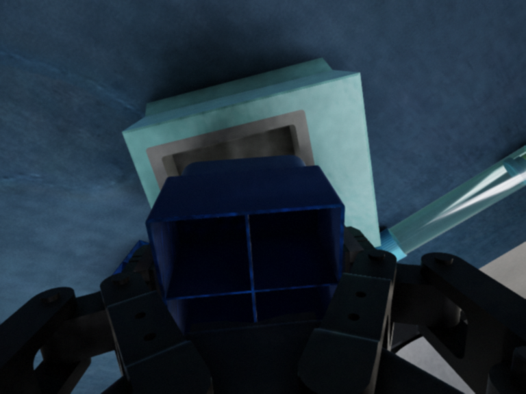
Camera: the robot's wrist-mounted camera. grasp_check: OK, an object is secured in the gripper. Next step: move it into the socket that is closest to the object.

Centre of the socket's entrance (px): (244, 202)
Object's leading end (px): (247, 214)
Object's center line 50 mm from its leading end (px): (251, 275)
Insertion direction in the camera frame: [-0.08, -0.36, 0.93]
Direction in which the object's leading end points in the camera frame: [-0.07, -0.41, 0.91]
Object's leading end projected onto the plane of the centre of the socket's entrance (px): (247, 211)

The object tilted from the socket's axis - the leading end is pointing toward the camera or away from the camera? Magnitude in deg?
Toward, 3°

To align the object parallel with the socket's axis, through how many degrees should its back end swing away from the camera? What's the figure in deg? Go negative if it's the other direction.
-3

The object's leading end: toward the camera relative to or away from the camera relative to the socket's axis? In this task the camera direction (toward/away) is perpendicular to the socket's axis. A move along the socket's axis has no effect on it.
Away

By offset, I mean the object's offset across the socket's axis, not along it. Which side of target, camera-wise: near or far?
Far.

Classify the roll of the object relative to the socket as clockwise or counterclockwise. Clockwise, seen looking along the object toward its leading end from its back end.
Clockwise

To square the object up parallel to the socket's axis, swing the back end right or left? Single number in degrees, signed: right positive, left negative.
1

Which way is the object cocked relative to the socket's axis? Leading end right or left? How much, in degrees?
Right, 1°

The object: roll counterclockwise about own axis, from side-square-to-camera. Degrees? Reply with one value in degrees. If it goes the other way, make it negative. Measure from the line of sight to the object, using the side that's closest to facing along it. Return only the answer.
1
